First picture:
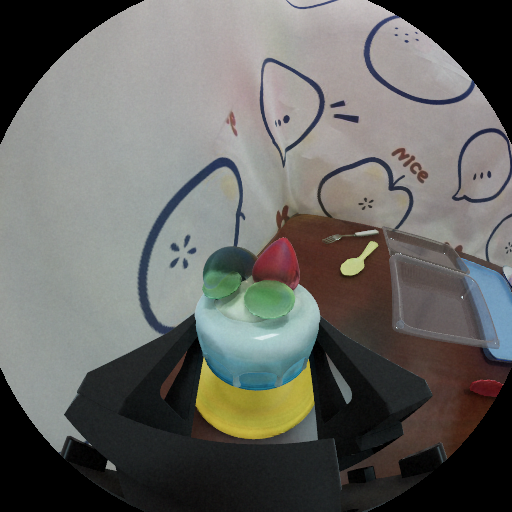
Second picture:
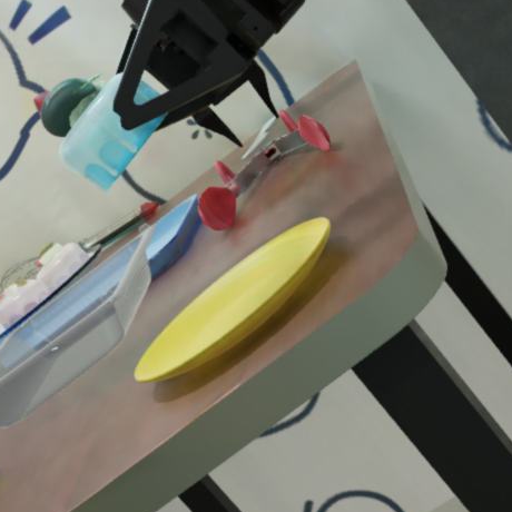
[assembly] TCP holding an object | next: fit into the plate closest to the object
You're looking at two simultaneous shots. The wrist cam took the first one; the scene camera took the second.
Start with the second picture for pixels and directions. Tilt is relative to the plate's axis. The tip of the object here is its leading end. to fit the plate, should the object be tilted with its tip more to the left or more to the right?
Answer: left

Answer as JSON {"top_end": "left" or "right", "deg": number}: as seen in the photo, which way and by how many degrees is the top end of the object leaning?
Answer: {"top_end": "left", "deg": 13}

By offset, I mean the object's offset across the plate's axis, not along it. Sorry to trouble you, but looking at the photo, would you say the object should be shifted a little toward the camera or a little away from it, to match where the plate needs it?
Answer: toward

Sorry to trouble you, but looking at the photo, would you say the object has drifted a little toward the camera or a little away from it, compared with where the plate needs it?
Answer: away

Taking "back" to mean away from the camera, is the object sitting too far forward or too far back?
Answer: too far back

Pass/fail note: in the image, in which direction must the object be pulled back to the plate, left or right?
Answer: Left
